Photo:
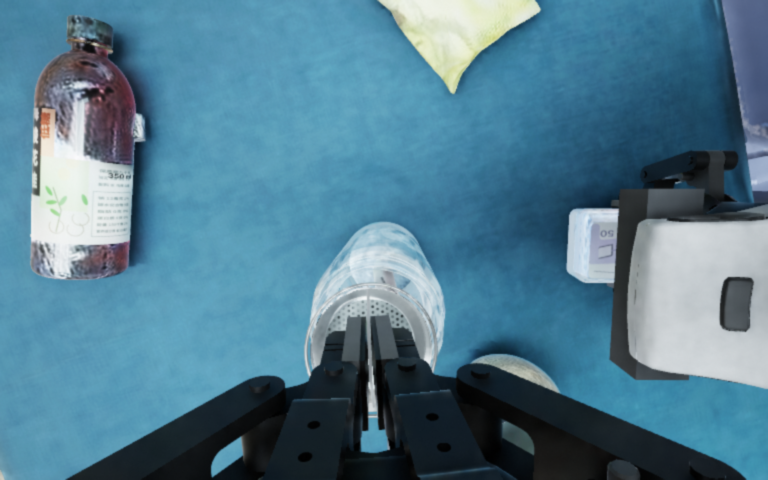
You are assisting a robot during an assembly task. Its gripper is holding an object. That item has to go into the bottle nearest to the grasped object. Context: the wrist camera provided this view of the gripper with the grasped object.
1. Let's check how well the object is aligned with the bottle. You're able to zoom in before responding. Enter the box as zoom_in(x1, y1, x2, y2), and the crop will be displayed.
zoom_in(290, 220, 510, 440)
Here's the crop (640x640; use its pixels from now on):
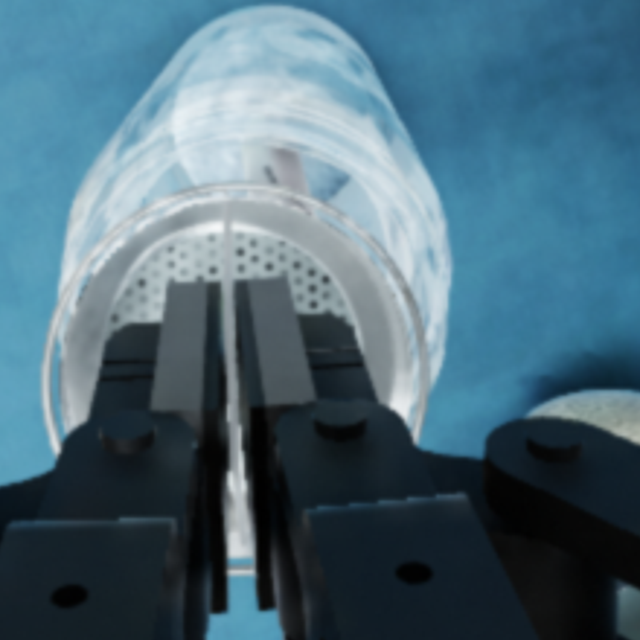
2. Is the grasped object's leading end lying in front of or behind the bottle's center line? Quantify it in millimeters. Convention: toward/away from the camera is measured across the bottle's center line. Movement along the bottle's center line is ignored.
1.9 mm behind
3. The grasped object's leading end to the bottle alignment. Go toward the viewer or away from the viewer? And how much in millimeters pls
1.9 mm toward
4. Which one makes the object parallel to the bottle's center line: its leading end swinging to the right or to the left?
Right
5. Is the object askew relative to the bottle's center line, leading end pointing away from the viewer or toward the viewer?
Away
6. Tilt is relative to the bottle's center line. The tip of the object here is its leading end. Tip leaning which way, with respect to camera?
Away from the camera.
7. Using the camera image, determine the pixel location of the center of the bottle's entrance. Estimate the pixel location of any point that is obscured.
[252, 319]
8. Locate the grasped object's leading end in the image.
[231, 359]
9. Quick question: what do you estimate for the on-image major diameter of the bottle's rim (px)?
355
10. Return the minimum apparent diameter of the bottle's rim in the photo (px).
339
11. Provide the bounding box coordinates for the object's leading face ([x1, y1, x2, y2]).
[74, 203, 384, 518]
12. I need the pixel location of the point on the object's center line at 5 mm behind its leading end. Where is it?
[234, 365]
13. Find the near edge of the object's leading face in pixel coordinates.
[246, 203]
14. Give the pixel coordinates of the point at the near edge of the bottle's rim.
[271, 144]
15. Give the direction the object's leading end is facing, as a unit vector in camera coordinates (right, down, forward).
[-0.10, 0.07, 0.99]
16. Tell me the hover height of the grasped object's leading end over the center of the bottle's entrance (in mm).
12.8
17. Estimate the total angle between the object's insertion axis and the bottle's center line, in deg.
12
